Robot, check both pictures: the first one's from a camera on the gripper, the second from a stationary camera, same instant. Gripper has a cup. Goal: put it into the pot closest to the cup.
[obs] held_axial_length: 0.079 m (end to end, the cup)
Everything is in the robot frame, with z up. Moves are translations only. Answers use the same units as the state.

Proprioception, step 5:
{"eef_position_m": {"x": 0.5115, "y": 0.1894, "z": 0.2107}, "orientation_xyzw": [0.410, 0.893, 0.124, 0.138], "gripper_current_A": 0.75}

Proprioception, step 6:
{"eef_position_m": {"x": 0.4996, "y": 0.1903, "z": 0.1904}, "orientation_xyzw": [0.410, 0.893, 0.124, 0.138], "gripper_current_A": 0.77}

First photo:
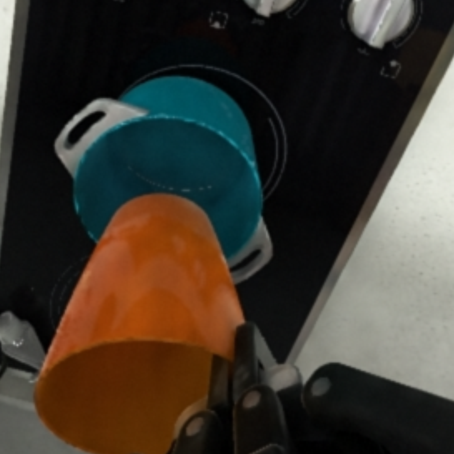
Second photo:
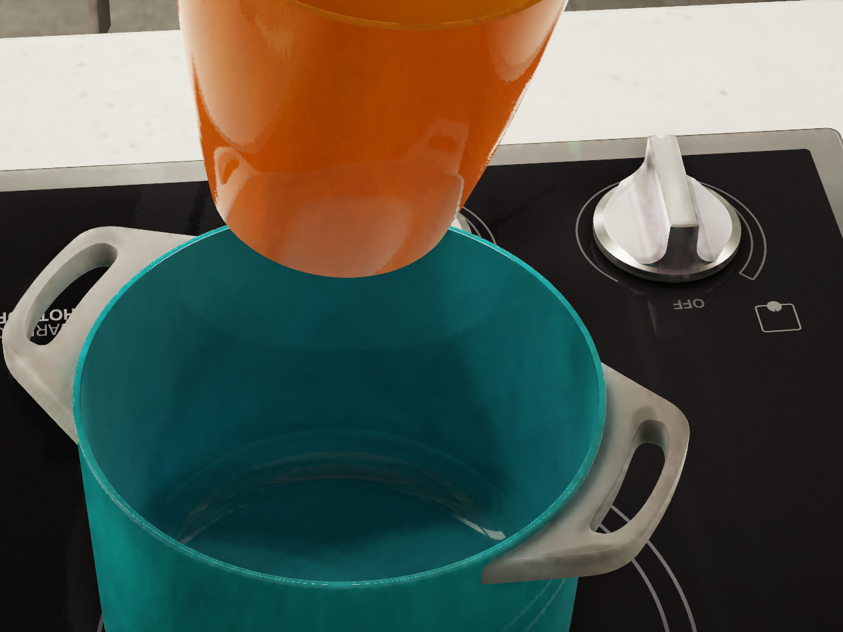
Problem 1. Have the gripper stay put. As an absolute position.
{"x": 0.4996, "y": 0.1903, "z": 0.1904}

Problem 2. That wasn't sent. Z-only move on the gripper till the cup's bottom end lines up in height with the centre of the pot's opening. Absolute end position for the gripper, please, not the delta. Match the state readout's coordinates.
{"x": 0.4996, "y": 0.1903, "z": 0.1484}
